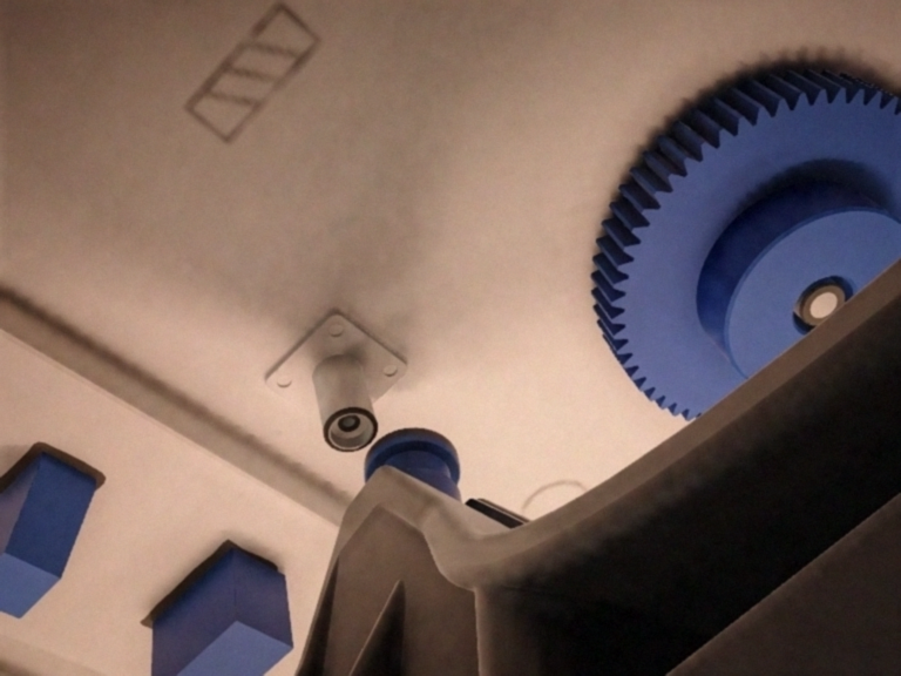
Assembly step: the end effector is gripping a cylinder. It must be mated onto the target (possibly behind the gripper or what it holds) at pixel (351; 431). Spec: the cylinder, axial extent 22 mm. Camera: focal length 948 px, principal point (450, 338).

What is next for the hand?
Swing the cylinder's back end 7° to the right, pivoting on its leading end. Shift the cylinder 7.5 mm to the left and 7.0 mm toward the viewer. Then guide it straight on.
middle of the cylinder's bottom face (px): (411, 463)
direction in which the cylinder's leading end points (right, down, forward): [-0.11, -0.53, 0.84]
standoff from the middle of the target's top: 2.8 mm
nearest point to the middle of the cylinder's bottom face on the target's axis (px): (353, 442)
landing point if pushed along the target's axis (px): (407, 452)
